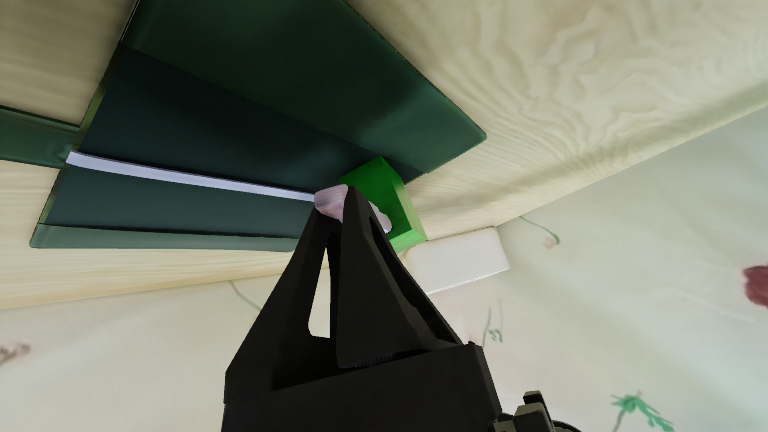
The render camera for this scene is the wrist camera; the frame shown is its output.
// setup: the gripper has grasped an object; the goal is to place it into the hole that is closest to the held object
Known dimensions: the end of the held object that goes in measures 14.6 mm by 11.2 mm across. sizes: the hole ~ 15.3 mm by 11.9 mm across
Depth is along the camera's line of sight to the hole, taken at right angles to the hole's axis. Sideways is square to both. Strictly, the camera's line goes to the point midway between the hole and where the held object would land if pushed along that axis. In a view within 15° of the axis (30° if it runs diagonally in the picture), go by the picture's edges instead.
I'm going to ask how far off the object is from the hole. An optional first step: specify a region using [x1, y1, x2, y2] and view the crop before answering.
[340, 170, 440, 270]
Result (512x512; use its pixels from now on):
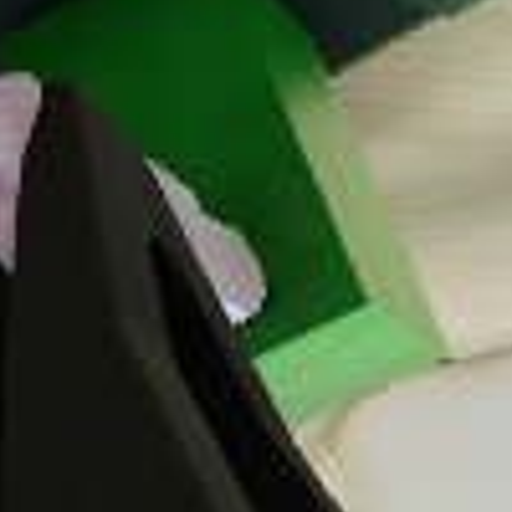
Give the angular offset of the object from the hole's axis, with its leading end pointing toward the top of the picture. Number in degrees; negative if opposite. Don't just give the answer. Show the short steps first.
Leading end at (212, 294)
30 mm back along its center line: (106, 232)
If it were straight, that would be at (108, 245)
The difference has a component of 11.2 px toward the top of the picture
At about 9.99 px/mm, that's 11.2 / 9.99 = 1.1 mm
Its tail end leans asin(1.1 / 30) = 2° that way, so its leading end points toward the bottom of the picture
Answer: -2
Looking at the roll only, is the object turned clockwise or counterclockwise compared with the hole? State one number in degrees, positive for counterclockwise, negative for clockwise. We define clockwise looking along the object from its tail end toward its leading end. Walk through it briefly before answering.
Across its leading end, its midline runs from (208, 265) to (217, 324)
Matched to the hole, that would run from (202, 267) to (223, 322)
So it's rolled about 13° clockwise
Answer: -13
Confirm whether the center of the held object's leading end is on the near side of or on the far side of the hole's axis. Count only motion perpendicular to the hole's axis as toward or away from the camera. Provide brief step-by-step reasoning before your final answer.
Leading end at (212, 294), hole at (205, 289)
Gap along the axis ≈ 2.4 mm
Pushed straight in, it lands at (220, 297)
Its miss has a component of 16.8 px to the near side
Scale that way ≈ 7.74 px/mm
Offset = 16.8 / 7.74 = 2.2 mm
Answer: near side
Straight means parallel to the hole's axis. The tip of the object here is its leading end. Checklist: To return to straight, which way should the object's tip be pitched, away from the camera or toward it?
The tip should be pitched 2° away from the camera.
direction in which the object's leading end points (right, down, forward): [0.35, 0.24, 0.91]
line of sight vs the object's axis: 24°
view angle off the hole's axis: 23°
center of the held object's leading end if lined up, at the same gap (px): (198, 285)
